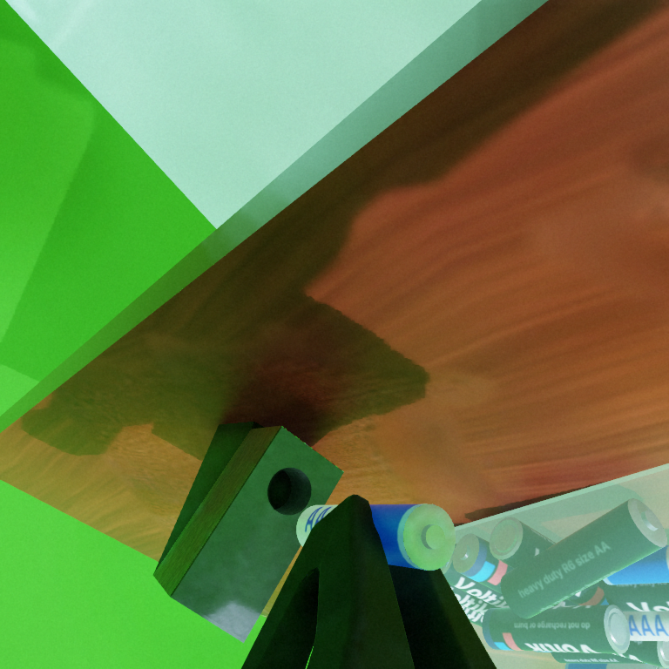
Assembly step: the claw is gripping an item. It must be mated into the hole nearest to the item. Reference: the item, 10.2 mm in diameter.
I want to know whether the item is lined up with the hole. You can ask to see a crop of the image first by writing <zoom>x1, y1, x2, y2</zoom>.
<zoom>190, 380, 430, 620</zoom>
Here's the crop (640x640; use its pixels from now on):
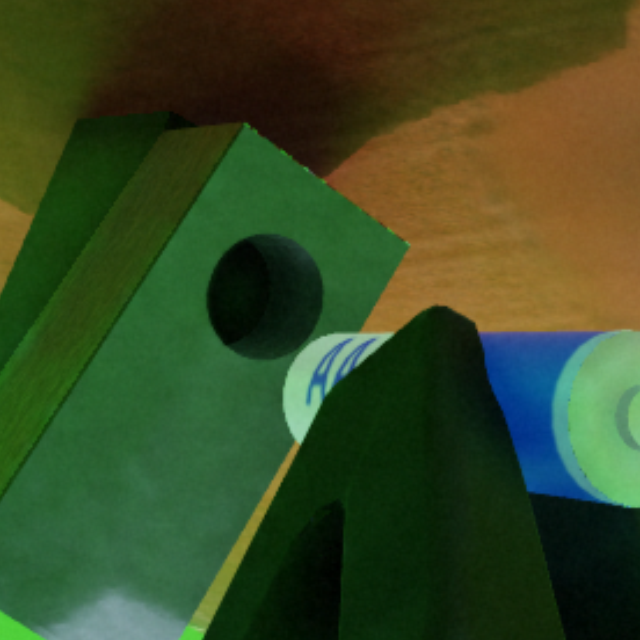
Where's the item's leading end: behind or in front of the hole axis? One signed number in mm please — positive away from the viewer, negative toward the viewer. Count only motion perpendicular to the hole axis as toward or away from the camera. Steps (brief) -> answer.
Leading end at (337, 397), hole at (266, 296)
Gap along the axis ≈ 32.8 mm
Pushed straight in, it lands at (216, 361)
Its miss has a component of 33.5 px toward the viewer
Scale that way ≈ 9.21 px/mm
Offset = 33.5 / 9.21 = 3.6 mm
So: -3.6
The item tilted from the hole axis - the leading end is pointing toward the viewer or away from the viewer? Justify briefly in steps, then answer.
Leading end at (337, 397)
30 mm back along its center line: (521, 409)
If it were straight, that would be at (503, 446)
The difference has a component of 11.6 px away from the viewer
At about 13.07 px/mm, that's 11.6 / 13.07 = 0.9 mm
Its tail end leans asin(0.9 / 30) = 2° that way, so its leading end points toward the viewer
So: Toward
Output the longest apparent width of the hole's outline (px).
128
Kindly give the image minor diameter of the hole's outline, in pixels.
116
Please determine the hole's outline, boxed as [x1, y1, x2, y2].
[206, 233, 323, 360]
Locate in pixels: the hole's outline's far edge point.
(322, 309)
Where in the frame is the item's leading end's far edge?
(391, 408)
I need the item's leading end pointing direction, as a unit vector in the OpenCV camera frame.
[-0.44, 0.24, 0.86]
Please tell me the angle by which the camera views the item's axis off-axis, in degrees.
25
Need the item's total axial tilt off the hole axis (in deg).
5
